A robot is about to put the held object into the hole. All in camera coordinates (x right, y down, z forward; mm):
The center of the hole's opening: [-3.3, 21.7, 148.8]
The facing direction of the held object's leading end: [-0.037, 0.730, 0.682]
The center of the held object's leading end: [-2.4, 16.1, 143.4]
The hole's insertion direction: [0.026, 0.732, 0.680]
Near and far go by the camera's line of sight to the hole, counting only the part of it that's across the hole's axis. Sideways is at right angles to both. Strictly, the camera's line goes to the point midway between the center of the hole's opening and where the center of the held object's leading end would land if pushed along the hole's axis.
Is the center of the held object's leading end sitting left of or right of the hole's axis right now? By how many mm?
right, 1.1 mm

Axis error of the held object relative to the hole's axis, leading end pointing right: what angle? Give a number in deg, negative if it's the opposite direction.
-3.6

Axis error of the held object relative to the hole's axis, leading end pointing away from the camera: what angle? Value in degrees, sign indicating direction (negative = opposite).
0.4
